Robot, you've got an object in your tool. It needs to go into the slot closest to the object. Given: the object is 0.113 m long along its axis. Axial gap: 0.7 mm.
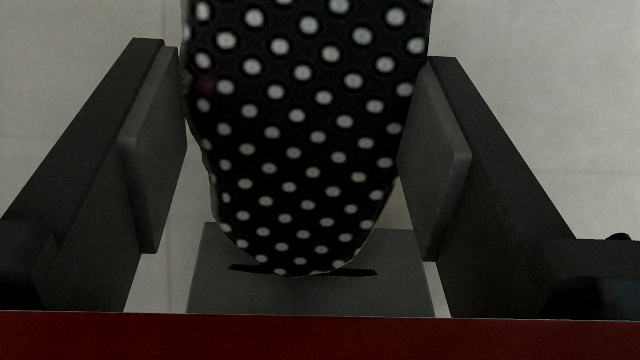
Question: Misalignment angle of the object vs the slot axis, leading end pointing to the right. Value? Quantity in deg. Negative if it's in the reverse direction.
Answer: 1
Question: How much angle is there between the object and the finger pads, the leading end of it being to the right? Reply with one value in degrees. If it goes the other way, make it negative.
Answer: 1
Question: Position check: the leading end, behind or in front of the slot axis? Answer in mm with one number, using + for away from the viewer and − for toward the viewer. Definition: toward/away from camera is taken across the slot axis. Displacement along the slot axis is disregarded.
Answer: -3
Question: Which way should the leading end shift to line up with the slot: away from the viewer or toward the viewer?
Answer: away
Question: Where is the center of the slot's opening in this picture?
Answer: (303,270)
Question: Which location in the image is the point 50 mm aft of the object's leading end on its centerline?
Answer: (301,144)
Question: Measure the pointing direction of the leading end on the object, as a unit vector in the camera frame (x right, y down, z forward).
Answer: [-0.07, 0.77, 0.64]
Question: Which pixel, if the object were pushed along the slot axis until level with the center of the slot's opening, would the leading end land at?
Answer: (294,277)
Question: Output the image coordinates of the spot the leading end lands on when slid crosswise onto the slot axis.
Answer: (303,269)
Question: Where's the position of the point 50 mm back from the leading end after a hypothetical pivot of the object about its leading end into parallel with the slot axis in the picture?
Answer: (304,145)
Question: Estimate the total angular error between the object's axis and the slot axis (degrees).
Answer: 1°
